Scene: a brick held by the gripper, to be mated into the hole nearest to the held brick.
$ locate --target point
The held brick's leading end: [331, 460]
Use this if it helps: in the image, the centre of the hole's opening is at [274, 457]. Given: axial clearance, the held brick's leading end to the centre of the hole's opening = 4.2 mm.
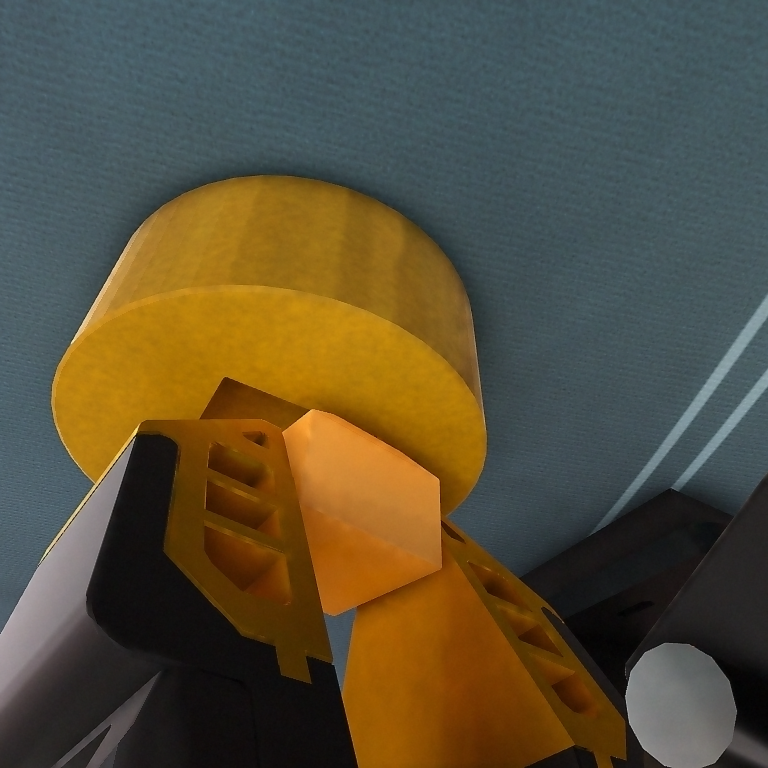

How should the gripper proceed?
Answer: Roll the brick 10.4° counterclockwise, as seen from its back end. Shift the brick 12.2 mm left and 7.1 mm to the far side. Then push it straight in.
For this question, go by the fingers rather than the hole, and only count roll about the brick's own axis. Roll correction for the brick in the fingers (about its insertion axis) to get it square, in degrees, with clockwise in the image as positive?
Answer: -2.7°
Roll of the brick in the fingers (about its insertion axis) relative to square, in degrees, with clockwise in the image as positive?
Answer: 2.7°
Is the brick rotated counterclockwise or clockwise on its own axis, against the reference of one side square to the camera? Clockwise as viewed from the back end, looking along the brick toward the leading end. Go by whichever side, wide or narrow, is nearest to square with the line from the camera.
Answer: Clockwise
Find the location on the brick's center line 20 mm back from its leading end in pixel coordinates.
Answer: [321, 547]
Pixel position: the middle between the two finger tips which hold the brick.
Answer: [329, 475]
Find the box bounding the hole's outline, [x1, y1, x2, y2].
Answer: [168, 376, 389, 518]
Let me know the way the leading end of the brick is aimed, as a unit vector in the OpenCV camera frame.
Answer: [0.04, -0.74, 0.68]
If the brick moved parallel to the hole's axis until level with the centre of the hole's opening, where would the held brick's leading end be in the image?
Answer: [333, 445]
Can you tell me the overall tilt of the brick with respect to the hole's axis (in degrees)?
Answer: 1.5°
